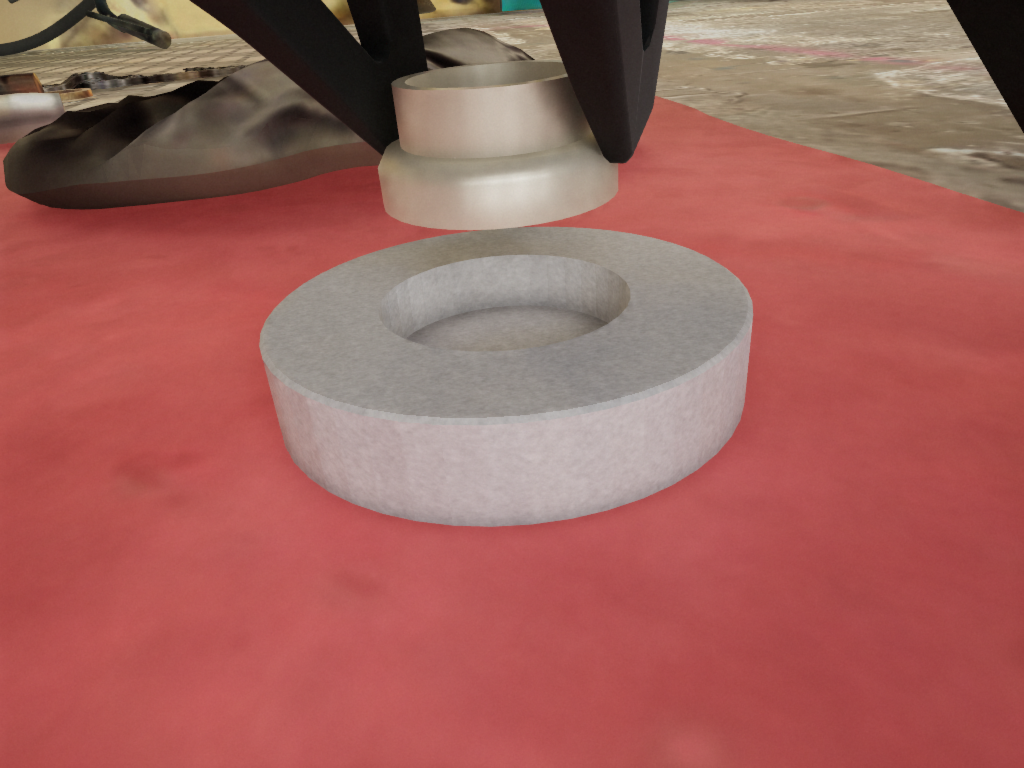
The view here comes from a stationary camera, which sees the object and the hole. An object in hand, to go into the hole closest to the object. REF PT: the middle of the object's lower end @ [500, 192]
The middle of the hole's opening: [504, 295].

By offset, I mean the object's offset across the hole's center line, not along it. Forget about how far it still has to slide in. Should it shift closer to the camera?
Yes

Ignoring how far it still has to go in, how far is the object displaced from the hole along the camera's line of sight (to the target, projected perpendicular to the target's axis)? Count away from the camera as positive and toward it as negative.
+2 mm

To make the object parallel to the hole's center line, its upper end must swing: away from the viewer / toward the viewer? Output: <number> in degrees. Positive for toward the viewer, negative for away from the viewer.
-1

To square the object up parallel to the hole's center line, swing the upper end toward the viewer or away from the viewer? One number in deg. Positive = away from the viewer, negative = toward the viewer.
1

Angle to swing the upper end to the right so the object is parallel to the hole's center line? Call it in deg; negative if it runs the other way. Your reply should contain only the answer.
1
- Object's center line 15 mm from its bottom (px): [492, 94]
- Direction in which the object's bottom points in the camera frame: [0.08, 0.87, 0.50]
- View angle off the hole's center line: 68 deg
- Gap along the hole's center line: 17 mm
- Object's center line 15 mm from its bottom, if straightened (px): [493, 94]
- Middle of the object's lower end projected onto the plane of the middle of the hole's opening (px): [508, 291]
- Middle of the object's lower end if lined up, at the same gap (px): [496, 196]
